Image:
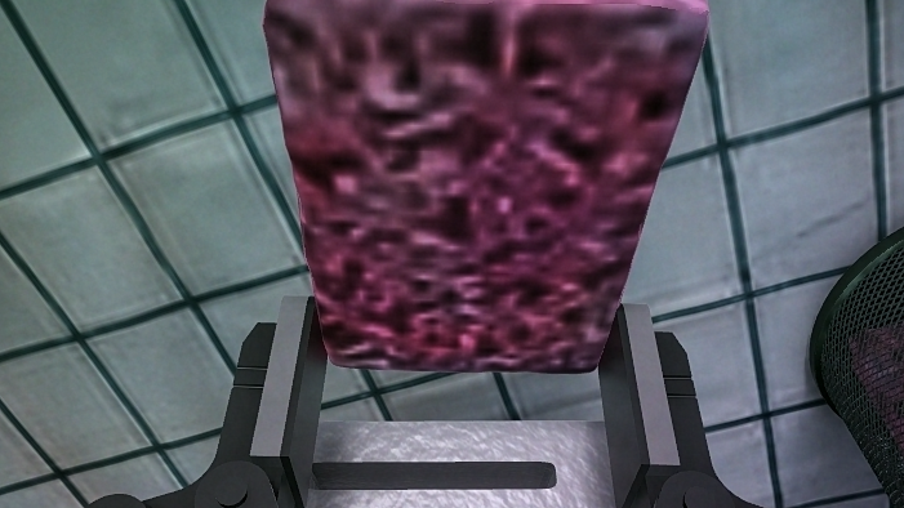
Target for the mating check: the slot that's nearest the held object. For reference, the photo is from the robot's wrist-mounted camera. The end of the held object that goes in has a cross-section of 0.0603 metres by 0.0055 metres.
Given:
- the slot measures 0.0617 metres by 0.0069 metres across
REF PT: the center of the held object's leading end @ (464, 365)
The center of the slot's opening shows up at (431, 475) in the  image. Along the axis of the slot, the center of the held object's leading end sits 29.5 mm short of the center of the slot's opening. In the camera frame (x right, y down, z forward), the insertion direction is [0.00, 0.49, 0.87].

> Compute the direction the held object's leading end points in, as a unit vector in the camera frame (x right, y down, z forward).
[-0.02, 0.64, 0.77]
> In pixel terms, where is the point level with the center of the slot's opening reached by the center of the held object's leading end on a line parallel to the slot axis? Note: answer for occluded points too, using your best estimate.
(462, 410)
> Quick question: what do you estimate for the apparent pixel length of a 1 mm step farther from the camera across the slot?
4.1
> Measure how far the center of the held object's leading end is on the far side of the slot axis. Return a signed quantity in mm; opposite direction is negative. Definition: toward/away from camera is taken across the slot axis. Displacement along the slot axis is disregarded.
16.5
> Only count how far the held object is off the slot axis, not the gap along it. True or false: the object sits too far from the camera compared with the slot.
True
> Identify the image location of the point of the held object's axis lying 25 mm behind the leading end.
(468, 296)
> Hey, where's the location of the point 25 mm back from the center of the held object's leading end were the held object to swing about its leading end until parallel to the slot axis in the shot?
(466, 315)
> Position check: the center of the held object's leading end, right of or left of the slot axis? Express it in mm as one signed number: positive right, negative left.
8.2
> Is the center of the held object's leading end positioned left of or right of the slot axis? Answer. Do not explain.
right
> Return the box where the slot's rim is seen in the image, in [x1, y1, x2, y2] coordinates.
[304, 461, 557, 490]
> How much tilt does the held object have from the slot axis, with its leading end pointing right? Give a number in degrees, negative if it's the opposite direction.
-1.2
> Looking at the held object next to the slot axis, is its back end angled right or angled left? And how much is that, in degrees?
1.2° right
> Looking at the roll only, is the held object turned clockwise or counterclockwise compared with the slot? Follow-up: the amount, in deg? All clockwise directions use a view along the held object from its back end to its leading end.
1.0° clockwise
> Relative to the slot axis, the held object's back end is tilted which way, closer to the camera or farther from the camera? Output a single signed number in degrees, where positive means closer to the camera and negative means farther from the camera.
-10.1
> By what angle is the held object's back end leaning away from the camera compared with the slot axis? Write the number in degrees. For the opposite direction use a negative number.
10.1
